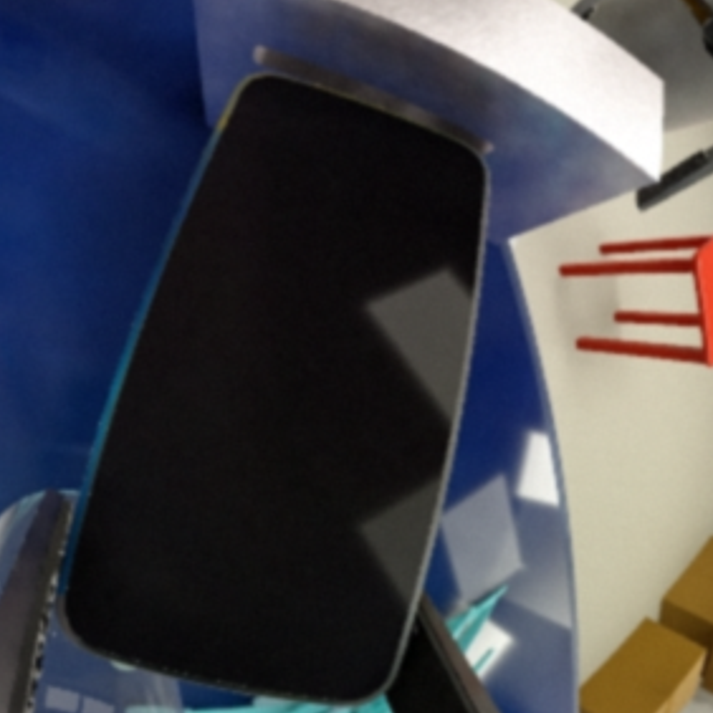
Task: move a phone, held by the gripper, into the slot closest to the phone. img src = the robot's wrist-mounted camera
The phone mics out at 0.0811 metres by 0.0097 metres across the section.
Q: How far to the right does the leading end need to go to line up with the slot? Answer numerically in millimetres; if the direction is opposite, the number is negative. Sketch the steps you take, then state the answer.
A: Leading end at (371, 111), slot at (376, 98)
Gap along the axis ≈ 7.1 mm
Pushed straight in, it lands at (377, 94)
Its miss has a component of 0.3 px to the right
Scale that way ≈ 3.19 px/mm
Offset = 0.3 / 3.19 = 0.1 mm
=> -0.1
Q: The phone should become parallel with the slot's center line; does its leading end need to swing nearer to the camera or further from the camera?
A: nearer
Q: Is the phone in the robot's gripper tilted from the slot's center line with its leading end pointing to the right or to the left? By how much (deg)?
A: 4 degrees left
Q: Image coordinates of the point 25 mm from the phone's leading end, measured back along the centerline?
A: (355, 170)
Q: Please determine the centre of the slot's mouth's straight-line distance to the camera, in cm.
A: 16.1 cm
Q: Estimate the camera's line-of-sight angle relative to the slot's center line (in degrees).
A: 56
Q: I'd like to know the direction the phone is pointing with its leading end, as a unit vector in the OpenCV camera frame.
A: [0.25, -0.94, 0.25]
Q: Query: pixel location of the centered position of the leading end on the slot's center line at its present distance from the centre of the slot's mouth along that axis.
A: (369, 115)
